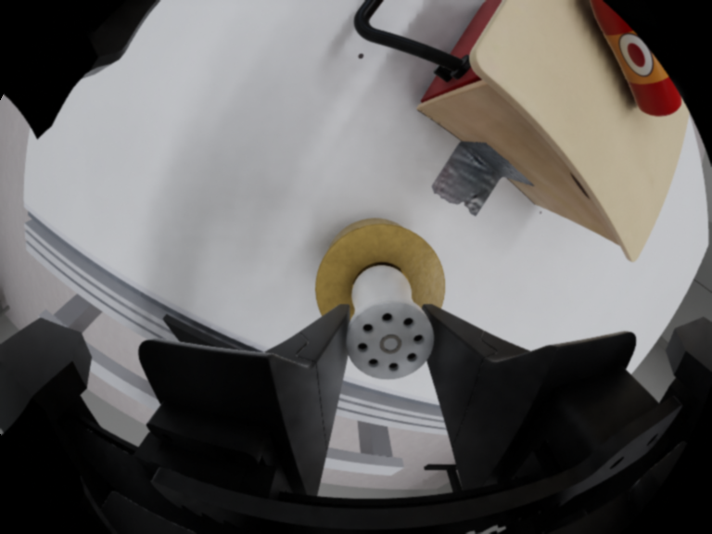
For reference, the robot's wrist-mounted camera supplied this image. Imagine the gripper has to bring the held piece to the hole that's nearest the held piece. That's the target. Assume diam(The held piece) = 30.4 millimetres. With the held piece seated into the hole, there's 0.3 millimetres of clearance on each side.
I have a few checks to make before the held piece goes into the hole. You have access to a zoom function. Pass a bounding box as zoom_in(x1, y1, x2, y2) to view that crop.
zoom_in(310, 240, 450, 380)
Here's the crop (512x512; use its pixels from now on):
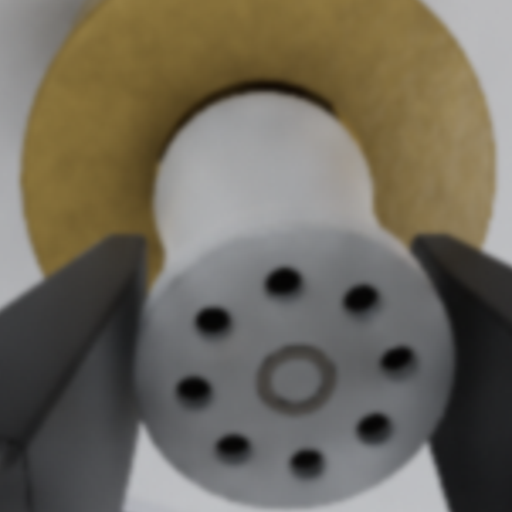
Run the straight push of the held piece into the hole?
Not yet. Swing the held piece's back end 3° toward the top of the picture, pivoting on its leading end. Then slide it straight in.
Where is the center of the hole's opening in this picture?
[262, 186]
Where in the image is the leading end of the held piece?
[262, 194]
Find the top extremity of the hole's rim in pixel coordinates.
[264, 80]
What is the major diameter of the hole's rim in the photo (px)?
213
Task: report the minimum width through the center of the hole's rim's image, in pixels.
205
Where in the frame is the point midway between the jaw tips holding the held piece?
[268, 280]
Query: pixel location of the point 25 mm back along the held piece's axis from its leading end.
[274, 258]
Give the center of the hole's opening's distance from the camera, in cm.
14.4 cm
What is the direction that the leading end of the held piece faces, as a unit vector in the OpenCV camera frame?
[0.03, -0.21, 0.98]
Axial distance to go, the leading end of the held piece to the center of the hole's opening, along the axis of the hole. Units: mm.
Hard to tell when looking along the axis: probably 0 to 16 mm. A side view would help.
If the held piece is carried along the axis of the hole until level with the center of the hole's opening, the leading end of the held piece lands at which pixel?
[260, 189]
